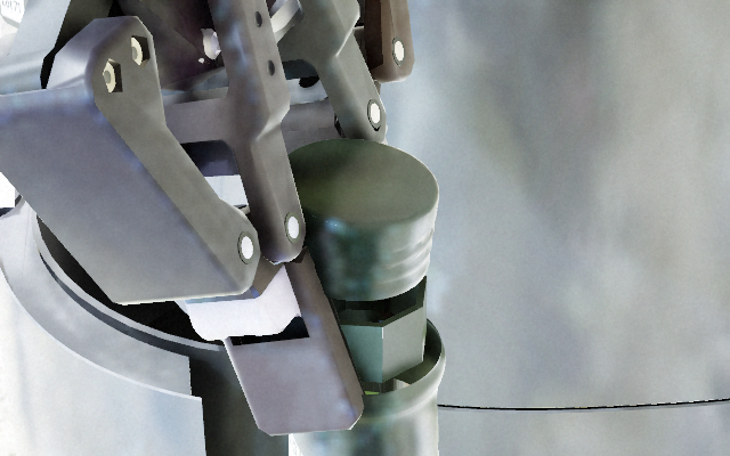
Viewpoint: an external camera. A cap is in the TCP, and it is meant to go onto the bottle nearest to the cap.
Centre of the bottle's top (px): [362, 287]
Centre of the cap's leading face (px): [348, 254]
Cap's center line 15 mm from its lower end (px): [356, 189]
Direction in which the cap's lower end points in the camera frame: [-0.11, 0.83, 0.55]
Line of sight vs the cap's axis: 56°
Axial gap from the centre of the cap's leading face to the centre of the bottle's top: 5 mm
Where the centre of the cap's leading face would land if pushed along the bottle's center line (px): [348, 276]
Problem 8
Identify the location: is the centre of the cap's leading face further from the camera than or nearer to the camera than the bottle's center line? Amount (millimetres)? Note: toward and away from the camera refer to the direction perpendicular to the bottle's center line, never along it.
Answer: Further, 4 mm
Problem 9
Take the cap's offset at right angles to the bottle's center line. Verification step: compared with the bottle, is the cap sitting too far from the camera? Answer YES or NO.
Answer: YES
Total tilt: 7°
